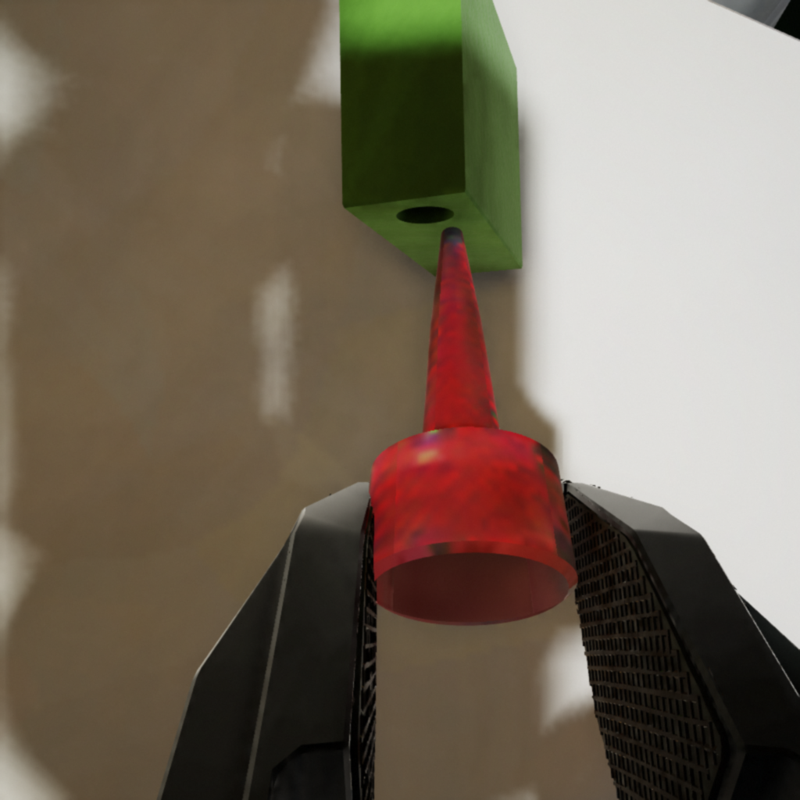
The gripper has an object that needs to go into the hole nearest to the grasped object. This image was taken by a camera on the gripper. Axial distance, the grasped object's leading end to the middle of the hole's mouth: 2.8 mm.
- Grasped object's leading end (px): (451, 234)
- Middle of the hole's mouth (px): (425, 215)
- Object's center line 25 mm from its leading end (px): (457, 354)
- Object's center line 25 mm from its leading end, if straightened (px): (455, 382)
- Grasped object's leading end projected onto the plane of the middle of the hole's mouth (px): (451, 217)
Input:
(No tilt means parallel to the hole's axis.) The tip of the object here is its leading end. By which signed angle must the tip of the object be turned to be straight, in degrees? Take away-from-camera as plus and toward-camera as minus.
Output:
-30°
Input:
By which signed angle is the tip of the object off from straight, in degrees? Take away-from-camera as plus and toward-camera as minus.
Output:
+30°
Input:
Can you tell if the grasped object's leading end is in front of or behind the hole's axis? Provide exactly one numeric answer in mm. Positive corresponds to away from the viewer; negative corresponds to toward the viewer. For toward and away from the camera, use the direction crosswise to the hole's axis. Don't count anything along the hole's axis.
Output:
2
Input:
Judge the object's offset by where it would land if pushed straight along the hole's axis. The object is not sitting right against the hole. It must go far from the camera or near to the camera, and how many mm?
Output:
Near to the camera, by 2 mm.
